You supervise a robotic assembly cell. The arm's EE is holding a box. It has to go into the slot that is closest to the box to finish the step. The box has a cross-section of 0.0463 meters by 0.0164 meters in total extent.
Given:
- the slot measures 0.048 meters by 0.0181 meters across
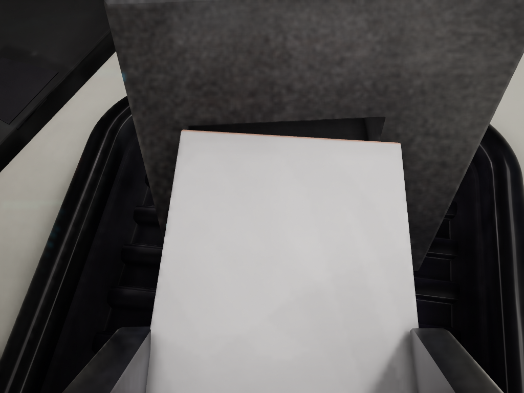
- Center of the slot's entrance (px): (283,145)
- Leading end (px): (288,158)
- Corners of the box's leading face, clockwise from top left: (181,128), (401,141), (385,185), (186,173)
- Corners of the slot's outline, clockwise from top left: (181,126), (386,116), (373,163), (188,172)
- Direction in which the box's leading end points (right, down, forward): [0.05, -0.84, 0.55]
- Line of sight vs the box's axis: 53°
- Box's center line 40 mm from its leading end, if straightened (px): (308,330)
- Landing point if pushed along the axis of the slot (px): (283,118)

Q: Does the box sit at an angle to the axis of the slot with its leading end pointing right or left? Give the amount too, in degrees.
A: Right, 7°

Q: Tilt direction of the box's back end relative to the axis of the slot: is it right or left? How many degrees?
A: Left, 7°

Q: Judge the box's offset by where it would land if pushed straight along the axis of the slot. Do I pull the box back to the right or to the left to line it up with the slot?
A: left

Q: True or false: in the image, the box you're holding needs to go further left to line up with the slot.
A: True

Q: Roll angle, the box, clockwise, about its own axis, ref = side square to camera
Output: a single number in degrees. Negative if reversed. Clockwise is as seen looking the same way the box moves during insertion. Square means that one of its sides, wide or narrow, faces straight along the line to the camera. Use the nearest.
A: 3

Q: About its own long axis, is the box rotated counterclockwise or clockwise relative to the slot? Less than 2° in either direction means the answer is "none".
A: none

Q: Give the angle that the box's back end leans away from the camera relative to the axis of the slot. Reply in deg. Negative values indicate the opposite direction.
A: 0

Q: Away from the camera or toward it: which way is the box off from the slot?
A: toward

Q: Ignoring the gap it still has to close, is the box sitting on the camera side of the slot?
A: Yes
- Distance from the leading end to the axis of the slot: 10.1 mm
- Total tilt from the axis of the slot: 7°
